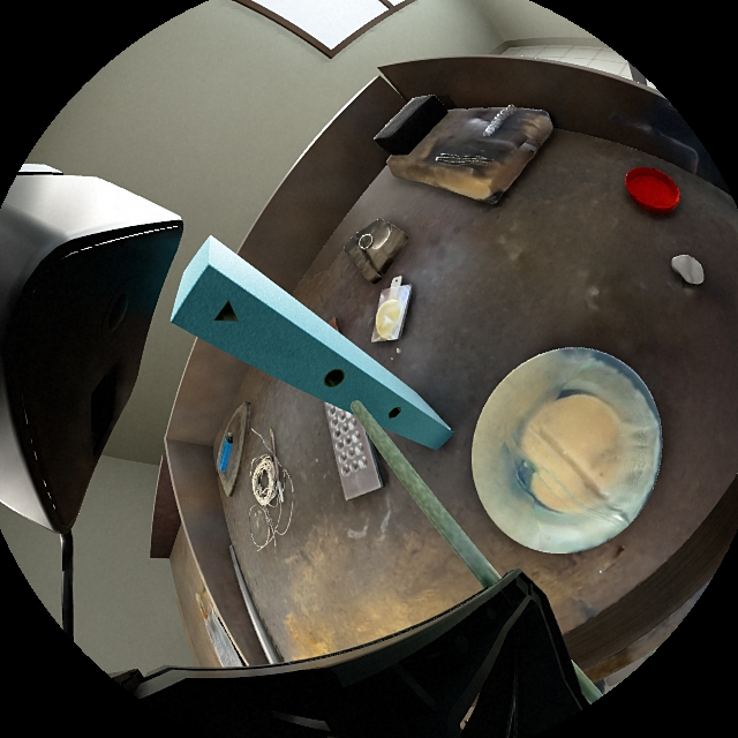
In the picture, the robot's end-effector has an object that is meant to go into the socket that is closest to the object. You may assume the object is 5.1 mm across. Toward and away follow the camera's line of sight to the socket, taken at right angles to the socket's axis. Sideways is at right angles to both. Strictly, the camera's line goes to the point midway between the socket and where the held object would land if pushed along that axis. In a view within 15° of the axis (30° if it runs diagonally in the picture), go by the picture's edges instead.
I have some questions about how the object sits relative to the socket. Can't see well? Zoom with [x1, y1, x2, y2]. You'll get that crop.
[280, 340, 420, 480]
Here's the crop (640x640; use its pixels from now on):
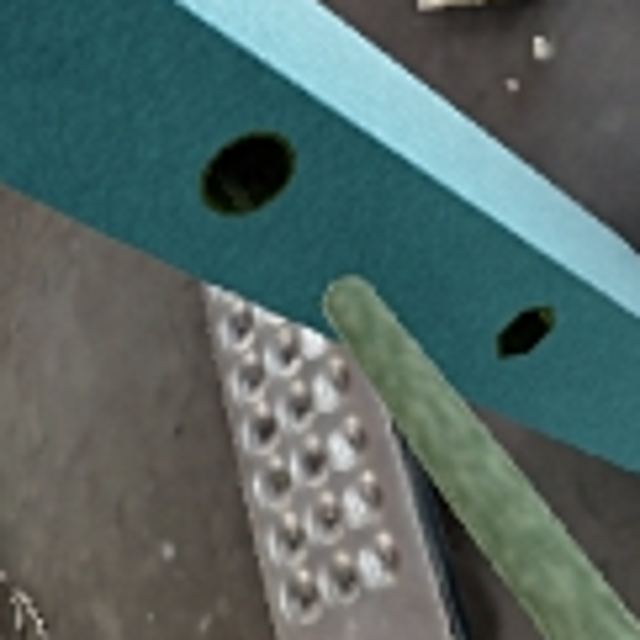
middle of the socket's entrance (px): (248, 174)
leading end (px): (338, 287)
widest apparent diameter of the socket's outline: 92 px
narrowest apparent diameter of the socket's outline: 64 px
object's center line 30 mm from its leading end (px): (563, 593)
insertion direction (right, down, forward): [-0.49, -0.57, 0.66]
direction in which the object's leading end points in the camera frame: [-0.51, -0.59, 0.63]
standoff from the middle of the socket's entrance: 13 mm
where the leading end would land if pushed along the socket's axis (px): (264, 183)
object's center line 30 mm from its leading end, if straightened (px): (556, 589)

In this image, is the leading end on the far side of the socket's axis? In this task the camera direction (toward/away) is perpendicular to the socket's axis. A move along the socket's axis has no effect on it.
yes

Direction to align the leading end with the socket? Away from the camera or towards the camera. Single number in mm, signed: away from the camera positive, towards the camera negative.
-2

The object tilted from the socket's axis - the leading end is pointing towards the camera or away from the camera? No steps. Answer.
towards

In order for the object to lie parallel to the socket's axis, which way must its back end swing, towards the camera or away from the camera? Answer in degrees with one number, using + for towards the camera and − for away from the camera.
3

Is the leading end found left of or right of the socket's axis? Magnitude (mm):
right, 1 mm

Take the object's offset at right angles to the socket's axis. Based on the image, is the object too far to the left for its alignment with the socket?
No
